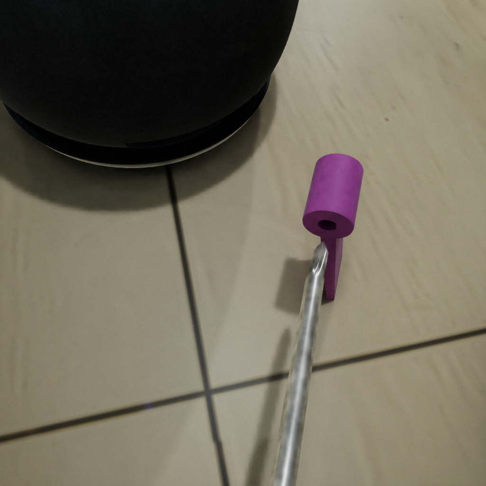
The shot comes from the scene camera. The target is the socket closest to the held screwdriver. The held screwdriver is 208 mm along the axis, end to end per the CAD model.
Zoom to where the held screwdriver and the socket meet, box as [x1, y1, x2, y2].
[260, 190, 370, 300]
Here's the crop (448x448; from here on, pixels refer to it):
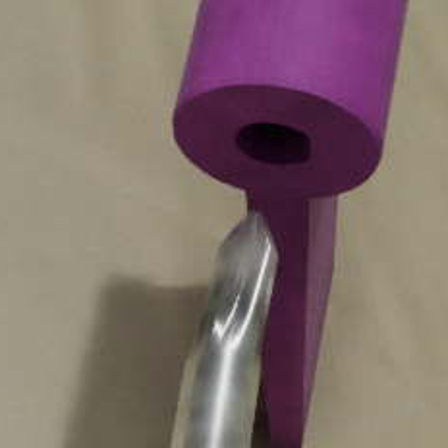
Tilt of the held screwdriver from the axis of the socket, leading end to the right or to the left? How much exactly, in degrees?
1.8 degrees left
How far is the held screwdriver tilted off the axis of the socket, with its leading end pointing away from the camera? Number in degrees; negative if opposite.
12.0
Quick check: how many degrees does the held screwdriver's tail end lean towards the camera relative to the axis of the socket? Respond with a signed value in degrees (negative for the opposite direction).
12.0
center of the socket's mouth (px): [274, 144]
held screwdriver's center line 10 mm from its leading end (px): [239, 310]
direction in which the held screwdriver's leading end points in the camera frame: [0.24, -0.73, 0.64]
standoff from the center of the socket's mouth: 7.0 mm
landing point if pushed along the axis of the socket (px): [270, 143]
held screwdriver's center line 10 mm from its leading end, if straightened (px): [232, 323]
